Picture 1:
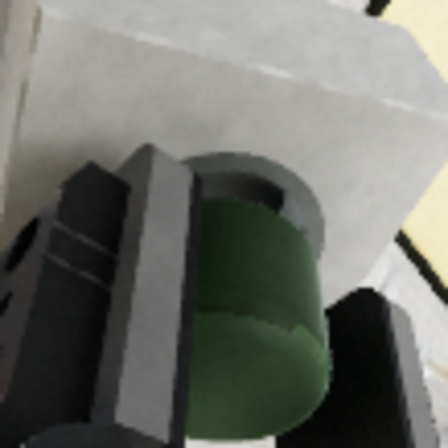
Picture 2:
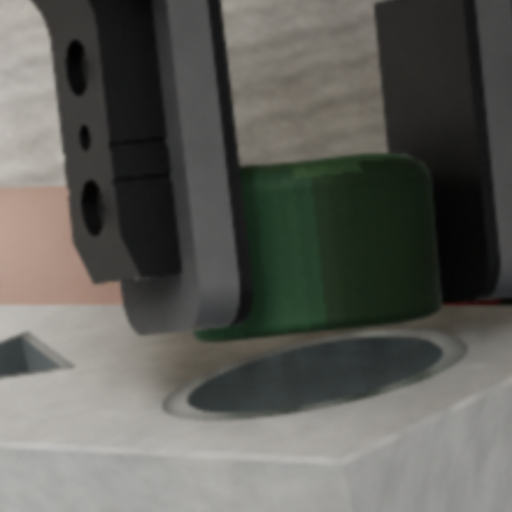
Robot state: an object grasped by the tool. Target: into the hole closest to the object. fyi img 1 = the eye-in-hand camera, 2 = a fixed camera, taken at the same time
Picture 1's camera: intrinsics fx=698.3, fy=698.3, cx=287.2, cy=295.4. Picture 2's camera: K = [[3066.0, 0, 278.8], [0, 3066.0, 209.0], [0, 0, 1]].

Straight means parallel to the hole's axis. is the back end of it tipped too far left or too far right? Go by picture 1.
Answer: left

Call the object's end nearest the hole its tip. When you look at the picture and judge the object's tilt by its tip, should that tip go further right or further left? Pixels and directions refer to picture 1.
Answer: The tip should go further left.

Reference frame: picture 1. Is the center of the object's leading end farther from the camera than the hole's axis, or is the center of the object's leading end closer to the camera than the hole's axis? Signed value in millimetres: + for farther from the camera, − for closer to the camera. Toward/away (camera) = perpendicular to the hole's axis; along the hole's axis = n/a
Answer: -2

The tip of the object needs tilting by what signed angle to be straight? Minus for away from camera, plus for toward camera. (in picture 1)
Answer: +3°

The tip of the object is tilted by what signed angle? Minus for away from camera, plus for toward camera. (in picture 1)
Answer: -3°
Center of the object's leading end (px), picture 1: (213, 273)
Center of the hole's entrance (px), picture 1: (208, 255)
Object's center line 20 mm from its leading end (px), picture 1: (211, 394)
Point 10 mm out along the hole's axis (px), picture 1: (222, 307)
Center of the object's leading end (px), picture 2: (320, 330)
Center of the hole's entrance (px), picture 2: (316, 373)
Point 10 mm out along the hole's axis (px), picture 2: (299, 292)
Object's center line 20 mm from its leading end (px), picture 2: (303, 162)
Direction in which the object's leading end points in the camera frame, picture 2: [0.10, 0.99, -0.02]
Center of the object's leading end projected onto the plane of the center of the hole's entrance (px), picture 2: (329, 371)
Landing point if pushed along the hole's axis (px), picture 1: (206, 248)
